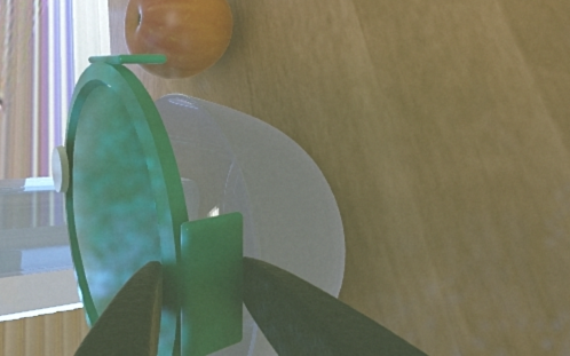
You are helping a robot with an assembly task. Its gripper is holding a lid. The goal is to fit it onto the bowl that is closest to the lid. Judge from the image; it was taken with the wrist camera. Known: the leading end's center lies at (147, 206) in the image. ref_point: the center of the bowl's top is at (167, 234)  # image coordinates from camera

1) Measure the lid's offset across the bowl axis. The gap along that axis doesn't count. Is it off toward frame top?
Yes

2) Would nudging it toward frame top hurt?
Yes

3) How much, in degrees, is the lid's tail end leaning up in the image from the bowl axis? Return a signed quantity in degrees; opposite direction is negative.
-6

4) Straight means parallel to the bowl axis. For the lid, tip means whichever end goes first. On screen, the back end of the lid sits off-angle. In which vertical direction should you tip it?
Up

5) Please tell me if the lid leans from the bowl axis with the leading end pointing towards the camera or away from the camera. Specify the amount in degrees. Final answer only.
0°
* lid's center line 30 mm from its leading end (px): (88, 216)
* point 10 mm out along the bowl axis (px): (148, 236)
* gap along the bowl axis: 9.2 mm
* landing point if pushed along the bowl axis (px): (164, 205)
